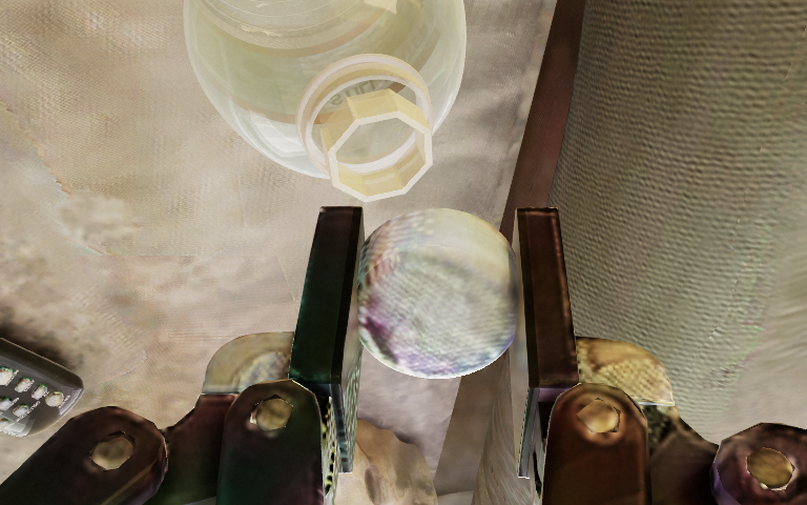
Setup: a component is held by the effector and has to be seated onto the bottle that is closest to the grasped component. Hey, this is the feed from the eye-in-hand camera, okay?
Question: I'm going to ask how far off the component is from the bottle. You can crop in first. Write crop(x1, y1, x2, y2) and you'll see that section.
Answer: crop(240, 0, 670, 430)
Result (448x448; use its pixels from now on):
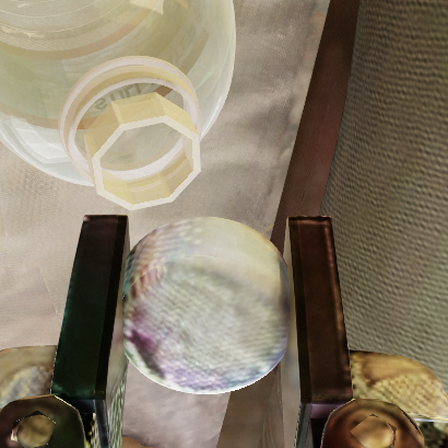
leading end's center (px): (204, 289)
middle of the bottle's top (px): (147, 164)
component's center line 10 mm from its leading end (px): (204, 329)
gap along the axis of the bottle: 3.53 cm
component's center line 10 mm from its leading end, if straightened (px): (224, 335)
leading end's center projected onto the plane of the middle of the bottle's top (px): (149, 157)
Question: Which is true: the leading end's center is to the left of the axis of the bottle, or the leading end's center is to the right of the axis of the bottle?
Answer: right
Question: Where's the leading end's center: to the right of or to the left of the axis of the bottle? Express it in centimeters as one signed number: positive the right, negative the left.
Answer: 0.09
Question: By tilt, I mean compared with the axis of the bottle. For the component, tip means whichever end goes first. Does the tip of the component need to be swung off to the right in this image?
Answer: No.
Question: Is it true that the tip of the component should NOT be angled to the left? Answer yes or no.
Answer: no
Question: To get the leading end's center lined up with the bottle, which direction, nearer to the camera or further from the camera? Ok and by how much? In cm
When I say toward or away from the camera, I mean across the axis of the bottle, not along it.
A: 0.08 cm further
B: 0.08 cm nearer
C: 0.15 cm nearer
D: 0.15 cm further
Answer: D
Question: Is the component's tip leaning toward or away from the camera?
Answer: It's leaning away from the camera.
